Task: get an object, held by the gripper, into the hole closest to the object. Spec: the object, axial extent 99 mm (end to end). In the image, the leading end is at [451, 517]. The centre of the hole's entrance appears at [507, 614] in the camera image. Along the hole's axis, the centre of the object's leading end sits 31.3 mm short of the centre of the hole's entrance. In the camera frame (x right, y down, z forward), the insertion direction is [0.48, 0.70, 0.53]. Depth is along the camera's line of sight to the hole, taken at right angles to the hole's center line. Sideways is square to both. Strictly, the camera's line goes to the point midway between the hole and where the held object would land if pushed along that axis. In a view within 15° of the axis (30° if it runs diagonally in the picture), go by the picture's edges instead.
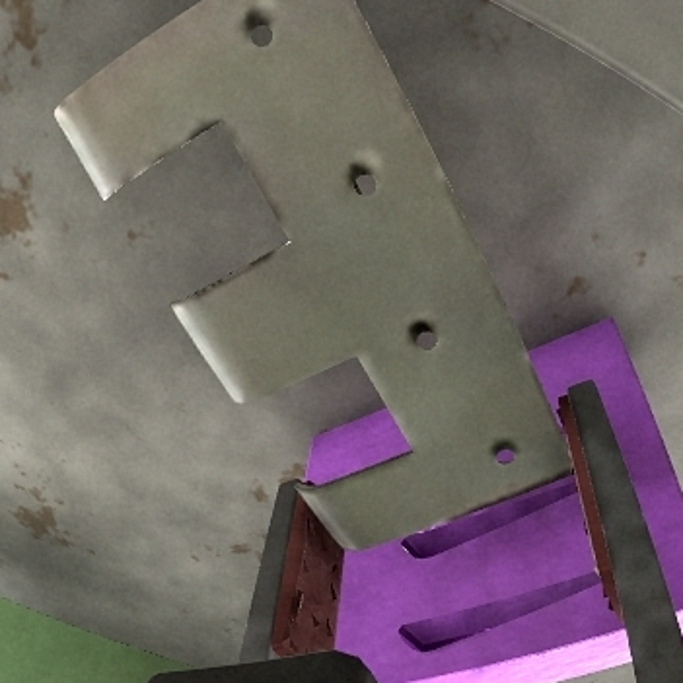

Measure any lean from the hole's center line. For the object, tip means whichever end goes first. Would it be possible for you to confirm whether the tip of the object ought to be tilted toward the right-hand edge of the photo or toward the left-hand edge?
It ought to be tilted toward the right-hand edge.
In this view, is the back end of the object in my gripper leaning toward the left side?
No
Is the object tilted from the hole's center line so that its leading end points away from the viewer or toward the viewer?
Toward
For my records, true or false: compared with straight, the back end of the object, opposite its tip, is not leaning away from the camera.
False
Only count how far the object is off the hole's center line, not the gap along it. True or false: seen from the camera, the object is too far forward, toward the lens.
False
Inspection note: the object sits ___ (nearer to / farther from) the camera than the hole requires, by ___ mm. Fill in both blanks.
Farther from, 4.6 mm
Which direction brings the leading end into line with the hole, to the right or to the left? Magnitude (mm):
Left, 3.7 mm
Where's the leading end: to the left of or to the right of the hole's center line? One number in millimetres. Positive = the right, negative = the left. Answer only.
+3.7
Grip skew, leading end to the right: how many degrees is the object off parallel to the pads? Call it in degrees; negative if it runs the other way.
+1
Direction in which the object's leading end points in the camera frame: [0.44, 0.80, 0.41]
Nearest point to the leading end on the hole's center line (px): [446, 542]
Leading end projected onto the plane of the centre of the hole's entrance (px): [510, 591]
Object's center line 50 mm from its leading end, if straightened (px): [303, 325]
